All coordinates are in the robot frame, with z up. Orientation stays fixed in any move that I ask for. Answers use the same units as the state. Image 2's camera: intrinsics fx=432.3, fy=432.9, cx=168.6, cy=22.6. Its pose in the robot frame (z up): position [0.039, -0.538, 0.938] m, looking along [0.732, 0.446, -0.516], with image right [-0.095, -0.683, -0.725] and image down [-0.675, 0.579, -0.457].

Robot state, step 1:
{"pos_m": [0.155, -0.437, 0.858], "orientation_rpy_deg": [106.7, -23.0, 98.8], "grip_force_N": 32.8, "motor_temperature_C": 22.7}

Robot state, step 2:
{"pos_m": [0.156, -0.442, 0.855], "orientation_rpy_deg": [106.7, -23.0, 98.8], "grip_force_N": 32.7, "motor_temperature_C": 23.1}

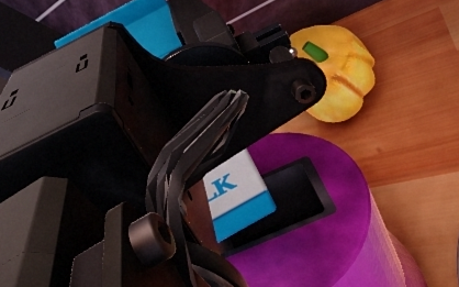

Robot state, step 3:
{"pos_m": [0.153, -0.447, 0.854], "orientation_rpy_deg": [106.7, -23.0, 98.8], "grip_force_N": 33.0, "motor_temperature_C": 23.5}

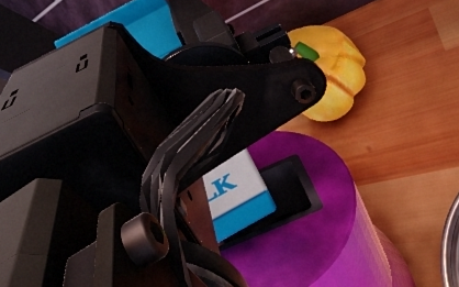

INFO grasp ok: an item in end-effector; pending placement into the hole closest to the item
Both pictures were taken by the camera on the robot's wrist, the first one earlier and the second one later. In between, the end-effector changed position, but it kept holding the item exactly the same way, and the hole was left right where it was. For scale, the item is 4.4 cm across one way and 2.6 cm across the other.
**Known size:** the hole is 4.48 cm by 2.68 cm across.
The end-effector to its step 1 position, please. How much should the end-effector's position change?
[0.002, 0.010, 0.004]
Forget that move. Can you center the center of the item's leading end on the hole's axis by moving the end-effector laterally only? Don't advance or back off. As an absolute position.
[0.160, -0.458, 0.847]
